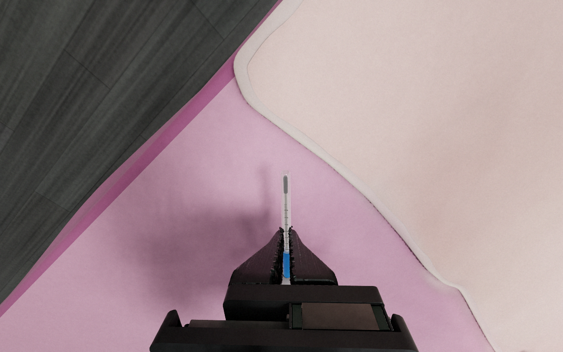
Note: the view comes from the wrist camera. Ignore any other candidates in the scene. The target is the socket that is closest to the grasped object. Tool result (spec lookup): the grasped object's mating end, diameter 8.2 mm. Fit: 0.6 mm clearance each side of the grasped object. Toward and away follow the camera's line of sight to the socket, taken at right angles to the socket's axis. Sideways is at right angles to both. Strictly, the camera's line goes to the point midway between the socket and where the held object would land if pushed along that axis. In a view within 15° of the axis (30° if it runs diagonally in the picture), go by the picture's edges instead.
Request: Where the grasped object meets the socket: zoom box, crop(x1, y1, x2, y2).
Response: crop(240, 230, 340, 330)
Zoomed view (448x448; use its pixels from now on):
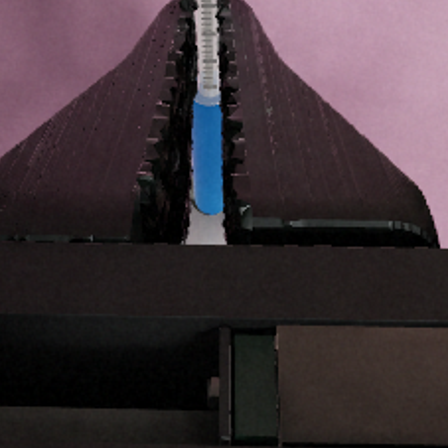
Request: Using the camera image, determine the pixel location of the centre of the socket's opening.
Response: (209, 194)
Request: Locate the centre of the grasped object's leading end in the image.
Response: (211, 199)
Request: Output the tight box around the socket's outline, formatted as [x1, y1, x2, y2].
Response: [189, 173, 229, 215]
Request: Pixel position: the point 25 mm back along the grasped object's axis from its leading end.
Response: (210, 134)
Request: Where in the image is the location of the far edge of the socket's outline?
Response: (218, 176)
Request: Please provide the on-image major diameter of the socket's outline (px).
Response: 43
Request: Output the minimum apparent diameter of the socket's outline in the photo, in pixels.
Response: 39
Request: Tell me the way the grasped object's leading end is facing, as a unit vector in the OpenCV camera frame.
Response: [0.03, 0.82, 0.58]
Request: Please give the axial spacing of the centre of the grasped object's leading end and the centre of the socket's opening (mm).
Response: 1
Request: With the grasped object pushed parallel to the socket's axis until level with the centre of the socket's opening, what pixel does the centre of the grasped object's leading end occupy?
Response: (210, 201)
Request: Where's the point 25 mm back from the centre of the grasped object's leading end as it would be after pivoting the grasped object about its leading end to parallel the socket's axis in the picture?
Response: (234, 153)
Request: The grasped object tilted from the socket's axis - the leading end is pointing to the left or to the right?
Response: Right
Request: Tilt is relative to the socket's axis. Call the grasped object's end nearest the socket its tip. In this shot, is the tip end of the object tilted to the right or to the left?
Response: It's tilted to the right.
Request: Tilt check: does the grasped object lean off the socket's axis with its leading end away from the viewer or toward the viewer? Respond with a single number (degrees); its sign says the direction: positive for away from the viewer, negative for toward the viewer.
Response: -3.5
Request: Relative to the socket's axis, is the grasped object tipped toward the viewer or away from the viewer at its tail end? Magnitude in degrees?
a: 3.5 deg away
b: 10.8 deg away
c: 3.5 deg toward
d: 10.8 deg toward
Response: a
